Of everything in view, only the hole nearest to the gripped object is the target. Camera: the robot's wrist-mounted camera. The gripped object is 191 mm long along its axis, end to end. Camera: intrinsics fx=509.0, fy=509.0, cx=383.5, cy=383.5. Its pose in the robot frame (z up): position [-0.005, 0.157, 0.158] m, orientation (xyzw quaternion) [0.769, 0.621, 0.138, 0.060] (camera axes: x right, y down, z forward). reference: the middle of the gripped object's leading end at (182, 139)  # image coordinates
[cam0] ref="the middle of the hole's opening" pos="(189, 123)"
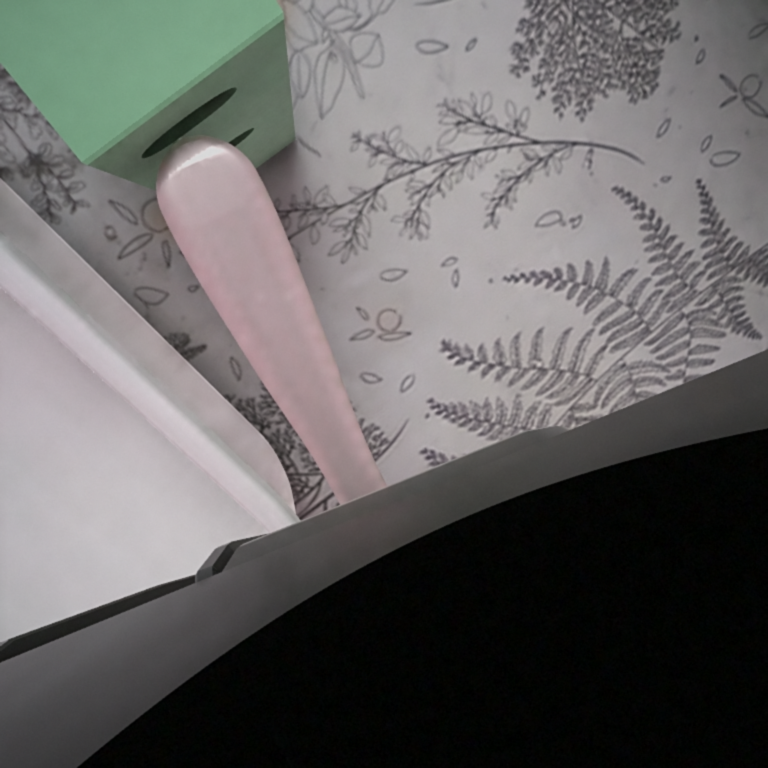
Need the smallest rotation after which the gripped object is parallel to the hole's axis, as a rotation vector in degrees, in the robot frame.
[0, 0, 11]
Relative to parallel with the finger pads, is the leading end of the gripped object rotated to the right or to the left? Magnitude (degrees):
0°
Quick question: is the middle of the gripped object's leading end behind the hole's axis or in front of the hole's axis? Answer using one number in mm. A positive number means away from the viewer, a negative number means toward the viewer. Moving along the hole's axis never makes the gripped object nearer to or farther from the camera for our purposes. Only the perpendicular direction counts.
-3.1
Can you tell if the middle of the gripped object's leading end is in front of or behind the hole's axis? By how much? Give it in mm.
3.1 mm in front
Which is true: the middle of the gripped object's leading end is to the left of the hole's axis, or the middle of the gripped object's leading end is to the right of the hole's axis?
left
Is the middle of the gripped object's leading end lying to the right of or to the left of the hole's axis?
left
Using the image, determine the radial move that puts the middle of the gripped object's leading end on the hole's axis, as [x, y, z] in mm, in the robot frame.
[-0.8, 1.8, -3.3]
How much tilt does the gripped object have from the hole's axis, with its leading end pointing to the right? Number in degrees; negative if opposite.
11
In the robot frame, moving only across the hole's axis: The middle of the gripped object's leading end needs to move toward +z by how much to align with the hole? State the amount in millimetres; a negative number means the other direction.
-3.3
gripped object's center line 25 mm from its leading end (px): (261, 293)
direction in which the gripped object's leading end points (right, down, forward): [-0.40, -0.87, -0.29]
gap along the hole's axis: 2.1 mm
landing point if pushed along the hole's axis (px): (173, 126)
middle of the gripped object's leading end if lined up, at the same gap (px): (197, 135)
